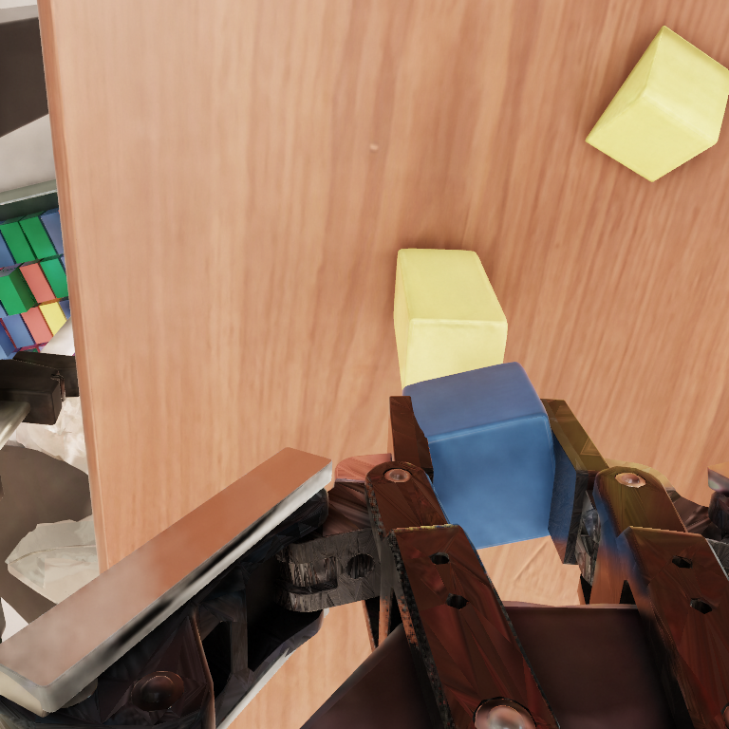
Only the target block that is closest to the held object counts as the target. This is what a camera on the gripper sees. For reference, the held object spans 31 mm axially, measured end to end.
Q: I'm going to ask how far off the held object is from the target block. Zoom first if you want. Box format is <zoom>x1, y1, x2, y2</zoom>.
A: <zoom>290, 200, 640, 550</zoom>
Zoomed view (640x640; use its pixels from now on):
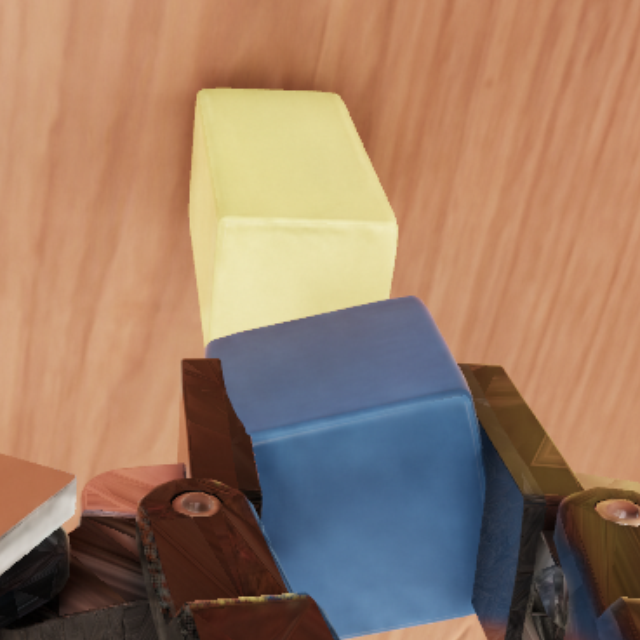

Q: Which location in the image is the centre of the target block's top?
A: (301, 302)

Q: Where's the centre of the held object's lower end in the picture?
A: (328, 410)

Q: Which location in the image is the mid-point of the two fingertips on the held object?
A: (331, 427)

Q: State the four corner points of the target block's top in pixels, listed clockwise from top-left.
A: (218, 218), (403, 223), (378, 380), (205, 376)

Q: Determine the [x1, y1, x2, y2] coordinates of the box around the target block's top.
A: [205, 218, 403, 380]

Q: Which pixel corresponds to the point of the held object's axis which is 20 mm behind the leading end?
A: (349, 484)

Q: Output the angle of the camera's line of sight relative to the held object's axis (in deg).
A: 28

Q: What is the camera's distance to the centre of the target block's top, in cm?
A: 20.8 cm

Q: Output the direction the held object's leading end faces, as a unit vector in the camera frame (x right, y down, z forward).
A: [0.01, -0.38, 0.93]

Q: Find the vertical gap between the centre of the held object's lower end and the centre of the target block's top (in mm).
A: 34.1

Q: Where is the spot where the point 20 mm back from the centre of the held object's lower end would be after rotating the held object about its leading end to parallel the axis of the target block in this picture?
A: (352, 502)

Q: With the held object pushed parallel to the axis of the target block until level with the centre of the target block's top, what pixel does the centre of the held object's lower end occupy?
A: (297, 290)

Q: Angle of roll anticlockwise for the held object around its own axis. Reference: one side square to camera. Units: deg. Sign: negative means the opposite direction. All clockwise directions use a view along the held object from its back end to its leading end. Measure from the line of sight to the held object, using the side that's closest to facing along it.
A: -4

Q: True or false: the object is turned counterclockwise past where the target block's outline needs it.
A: True

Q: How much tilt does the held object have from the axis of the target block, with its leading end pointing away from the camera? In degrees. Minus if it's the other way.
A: 8

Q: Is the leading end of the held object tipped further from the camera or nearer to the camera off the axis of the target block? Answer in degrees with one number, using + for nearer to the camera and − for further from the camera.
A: -8

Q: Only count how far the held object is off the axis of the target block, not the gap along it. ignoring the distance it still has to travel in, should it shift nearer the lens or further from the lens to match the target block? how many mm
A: further from the lens, 2.4 mm

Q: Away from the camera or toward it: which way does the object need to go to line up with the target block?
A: away

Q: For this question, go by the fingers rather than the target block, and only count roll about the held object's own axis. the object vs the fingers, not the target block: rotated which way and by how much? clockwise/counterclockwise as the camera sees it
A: counterclockwise, 15°
